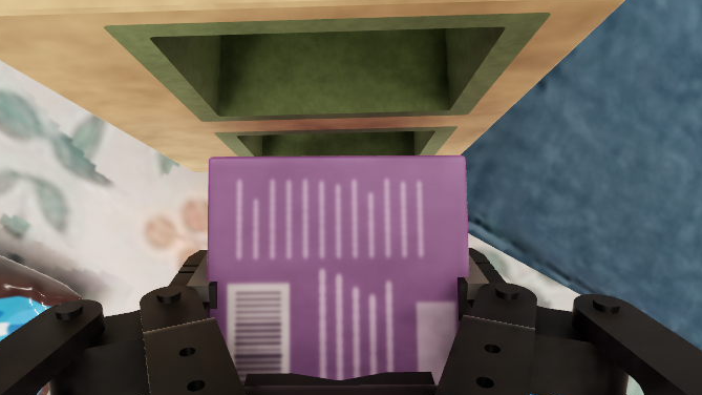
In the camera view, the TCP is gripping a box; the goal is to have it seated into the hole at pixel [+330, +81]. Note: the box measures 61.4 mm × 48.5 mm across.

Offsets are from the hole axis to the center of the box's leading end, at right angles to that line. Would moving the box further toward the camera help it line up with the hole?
Yes
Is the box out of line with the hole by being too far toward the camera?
No
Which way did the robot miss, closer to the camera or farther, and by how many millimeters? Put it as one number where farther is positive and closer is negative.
+34.6 mm
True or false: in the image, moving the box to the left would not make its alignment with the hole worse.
True
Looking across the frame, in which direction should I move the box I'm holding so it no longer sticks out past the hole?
To the left.
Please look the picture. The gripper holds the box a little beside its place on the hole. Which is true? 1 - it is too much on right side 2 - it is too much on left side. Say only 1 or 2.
1
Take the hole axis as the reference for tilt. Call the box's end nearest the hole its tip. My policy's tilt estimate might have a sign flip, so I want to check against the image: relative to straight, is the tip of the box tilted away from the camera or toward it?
The tip is tilted toward the camera.
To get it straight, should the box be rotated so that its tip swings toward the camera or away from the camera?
Away from the camera
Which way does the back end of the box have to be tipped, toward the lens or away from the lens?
Toward the lens
